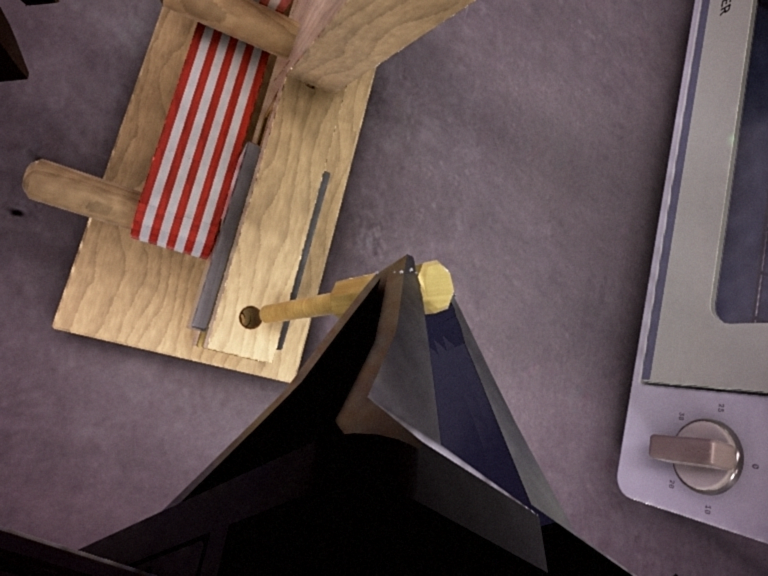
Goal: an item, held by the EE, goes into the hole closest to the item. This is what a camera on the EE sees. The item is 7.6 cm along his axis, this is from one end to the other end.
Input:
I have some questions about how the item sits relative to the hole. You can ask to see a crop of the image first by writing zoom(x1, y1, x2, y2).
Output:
zoom(230, 270, 340, 380)
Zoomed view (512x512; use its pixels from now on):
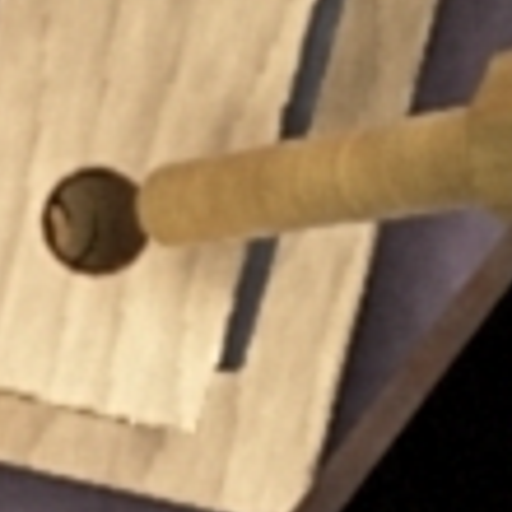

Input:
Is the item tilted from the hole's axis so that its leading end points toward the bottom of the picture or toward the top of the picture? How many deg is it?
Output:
Down, 3°

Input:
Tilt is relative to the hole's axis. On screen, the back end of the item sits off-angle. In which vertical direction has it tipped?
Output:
Up

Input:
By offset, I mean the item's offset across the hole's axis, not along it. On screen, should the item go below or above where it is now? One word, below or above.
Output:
below

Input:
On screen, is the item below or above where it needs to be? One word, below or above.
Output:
above

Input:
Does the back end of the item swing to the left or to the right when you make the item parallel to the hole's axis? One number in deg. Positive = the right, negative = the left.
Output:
-19

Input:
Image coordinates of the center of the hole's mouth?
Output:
(98, 221)

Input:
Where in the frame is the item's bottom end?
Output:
(164, 207)

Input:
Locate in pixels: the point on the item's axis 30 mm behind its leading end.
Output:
(416, 165)

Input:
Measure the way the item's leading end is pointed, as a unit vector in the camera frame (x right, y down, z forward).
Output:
[-0.67, 0.12, 0.73]

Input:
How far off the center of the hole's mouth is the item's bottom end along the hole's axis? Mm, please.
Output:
Can't tell exactly from nearly end-on: probably 0 to 8 mm. A look from the side would help.

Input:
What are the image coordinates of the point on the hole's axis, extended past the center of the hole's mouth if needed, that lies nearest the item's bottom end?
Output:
(108, 219)

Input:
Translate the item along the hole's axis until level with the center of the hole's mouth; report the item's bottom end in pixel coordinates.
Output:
(153, 209)
